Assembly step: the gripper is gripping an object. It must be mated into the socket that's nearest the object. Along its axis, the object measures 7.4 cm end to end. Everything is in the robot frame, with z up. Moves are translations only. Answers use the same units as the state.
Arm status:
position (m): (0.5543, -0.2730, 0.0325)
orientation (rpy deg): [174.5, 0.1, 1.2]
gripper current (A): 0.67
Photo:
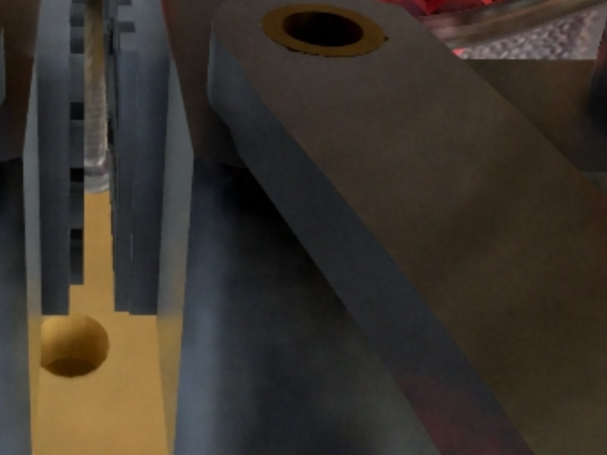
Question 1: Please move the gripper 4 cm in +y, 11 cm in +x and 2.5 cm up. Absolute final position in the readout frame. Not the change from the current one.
(0.6643, -0.2330, 0.0575)
